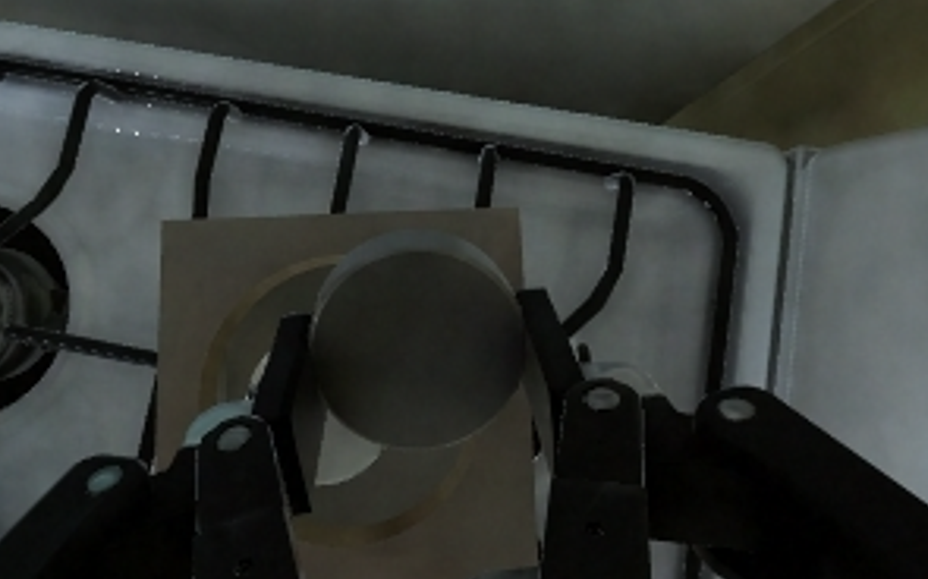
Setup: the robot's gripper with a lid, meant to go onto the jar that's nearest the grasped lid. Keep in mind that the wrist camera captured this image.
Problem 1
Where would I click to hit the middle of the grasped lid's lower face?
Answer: (415, 326)

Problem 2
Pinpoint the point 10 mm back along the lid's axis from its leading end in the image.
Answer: (417, 346)

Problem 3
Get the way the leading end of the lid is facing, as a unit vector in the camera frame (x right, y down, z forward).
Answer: [-0.03, -0.20, 0.98]

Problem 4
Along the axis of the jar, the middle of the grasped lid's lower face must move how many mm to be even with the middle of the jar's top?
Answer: Unclear from nearly end-on: roughly 15 to 36 mm. A side view would settle it.

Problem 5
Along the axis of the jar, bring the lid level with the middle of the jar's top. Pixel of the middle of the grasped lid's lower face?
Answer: (418, 319)

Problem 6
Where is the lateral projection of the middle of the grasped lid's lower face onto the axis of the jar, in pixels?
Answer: (296, 432)

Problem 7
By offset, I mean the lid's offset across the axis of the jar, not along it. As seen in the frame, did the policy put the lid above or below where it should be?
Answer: Above

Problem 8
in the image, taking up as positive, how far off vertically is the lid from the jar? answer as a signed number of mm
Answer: +22.4 mm

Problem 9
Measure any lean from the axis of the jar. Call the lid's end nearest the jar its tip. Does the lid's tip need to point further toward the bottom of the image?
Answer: Yes

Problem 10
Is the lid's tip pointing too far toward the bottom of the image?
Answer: No

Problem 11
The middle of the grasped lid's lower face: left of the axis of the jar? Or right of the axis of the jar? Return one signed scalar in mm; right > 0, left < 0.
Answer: 25.7

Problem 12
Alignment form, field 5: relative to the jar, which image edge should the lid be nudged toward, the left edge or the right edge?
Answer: Left edge
